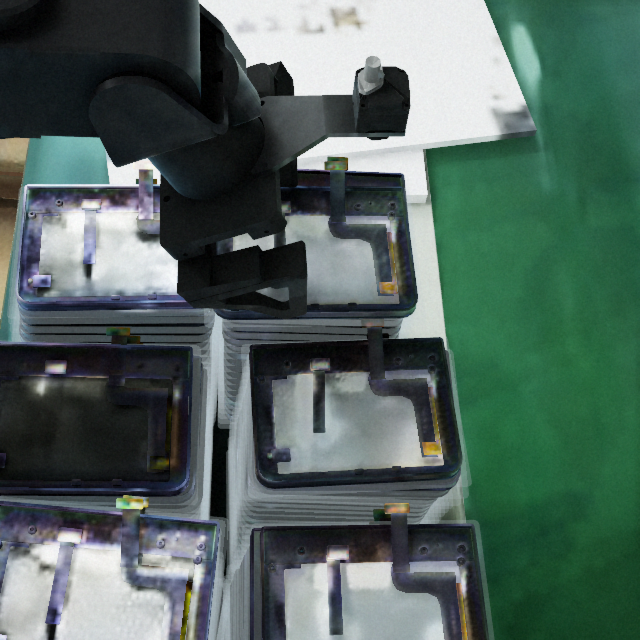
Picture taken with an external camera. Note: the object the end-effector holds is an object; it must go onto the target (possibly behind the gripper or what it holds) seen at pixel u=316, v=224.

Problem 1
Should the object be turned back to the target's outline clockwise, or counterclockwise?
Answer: clockwise
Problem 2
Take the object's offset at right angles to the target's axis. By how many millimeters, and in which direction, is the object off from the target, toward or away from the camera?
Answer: 33.7 mm toward the camera
